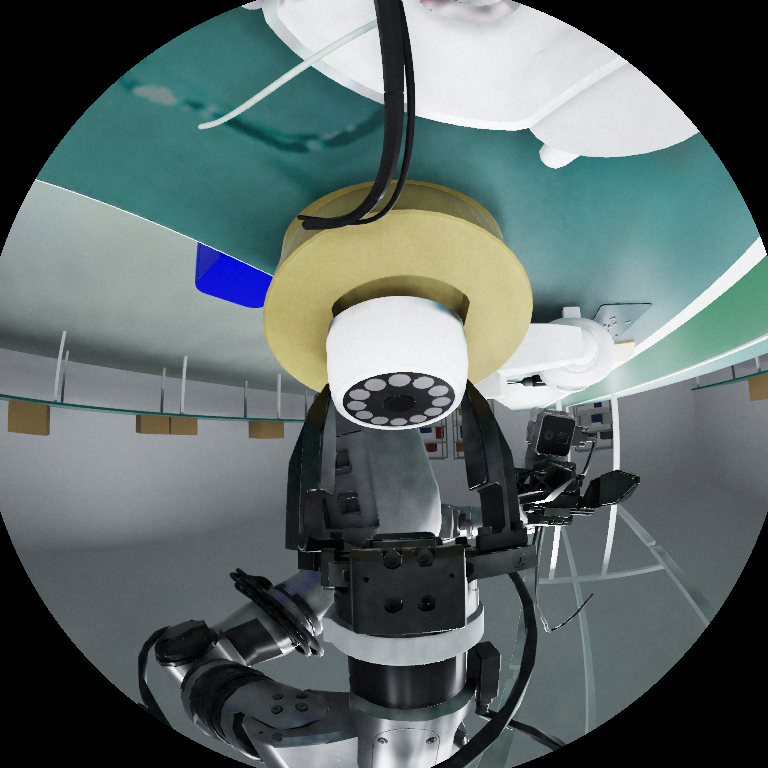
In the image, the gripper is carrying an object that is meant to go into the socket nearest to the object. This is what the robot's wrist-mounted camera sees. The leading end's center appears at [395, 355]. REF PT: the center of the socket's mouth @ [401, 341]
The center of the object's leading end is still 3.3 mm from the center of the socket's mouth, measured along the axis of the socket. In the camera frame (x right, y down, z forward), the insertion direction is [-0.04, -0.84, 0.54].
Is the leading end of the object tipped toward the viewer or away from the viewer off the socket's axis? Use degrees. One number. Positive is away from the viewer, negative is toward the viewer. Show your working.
If it were straight, the object would be seen about 52° from end-on
It's seen about 52° from end-on
Its tail end leans 52 - 52 = 0°
Answer: 0
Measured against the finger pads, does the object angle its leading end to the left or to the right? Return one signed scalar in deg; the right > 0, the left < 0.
-1
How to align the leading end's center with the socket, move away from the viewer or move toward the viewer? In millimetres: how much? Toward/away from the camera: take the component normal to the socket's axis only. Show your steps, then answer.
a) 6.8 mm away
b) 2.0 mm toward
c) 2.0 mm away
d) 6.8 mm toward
Leading end at [395, 355], socket at [401, 341]
Gap along the axis ≈ 3.3 mm
Pushed straight in, it lands at [395, 350]
Its miss has a component of 8.4 px away from the viewer
Scale that way ≈ 1.23 px/mm
Offset = 8.4 / 1.23 = 6.8 mm
Answer: d
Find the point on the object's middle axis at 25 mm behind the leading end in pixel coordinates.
[398, 396]
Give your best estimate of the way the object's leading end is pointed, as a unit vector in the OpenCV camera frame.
[-0.03, -0.84, 0.54]
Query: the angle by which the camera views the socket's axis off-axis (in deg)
49°
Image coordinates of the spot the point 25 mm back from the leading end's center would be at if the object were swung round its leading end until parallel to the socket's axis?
[399, 396]
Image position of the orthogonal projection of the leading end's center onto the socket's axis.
[401, 346]
